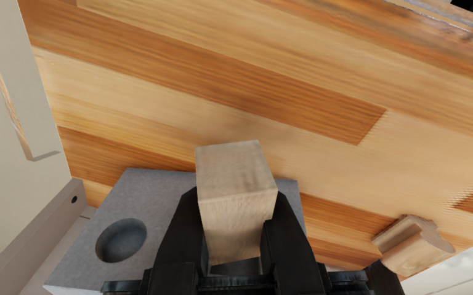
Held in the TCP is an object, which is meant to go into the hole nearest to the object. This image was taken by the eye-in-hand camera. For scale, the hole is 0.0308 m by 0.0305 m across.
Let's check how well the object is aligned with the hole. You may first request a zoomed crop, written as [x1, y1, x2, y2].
[130, 105, 320, 295]
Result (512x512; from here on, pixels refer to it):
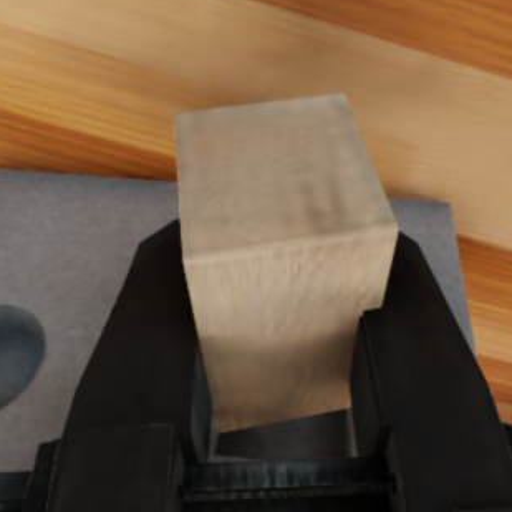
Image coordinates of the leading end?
x=277, y=351
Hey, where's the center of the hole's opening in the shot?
x=284, y=389
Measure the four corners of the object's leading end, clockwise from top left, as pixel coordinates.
x=205, y=302, x=326, y=282, x=359, y=408, x=217, y=435
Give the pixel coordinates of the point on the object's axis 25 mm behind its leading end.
x=276, y=291
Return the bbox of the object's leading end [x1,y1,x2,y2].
[205, 282, 359, 435]
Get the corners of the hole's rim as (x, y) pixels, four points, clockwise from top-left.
x=230, y=324, x=351, y=335, x=350, y=469, x=205, y=454
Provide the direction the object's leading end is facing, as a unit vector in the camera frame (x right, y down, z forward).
[-0.01, 0.73, 0.68]
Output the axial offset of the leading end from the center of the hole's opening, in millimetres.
13
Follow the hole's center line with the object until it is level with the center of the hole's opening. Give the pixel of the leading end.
x=277, y=380
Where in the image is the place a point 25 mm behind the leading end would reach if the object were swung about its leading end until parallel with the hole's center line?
x=277, y=281
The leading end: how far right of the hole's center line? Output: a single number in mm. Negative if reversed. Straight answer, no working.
-2
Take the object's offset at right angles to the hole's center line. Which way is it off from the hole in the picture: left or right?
Left
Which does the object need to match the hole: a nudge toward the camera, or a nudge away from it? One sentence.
It needs a nudge toward the camera.
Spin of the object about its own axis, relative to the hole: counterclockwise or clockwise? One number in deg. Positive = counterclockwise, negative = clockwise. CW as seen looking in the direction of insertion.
16
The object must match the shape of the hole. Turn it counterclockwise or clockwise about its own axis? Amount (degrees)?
16° clockwise
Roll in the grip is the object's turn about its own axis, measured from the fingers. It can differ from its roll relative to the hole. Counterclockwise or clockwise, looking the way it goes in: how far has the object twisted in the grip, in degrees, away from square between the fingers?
counterclockwise, 8 degrees
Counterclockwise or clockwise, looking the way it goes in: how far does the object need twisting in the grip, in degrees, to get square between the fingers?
clockwise, 8 degrees
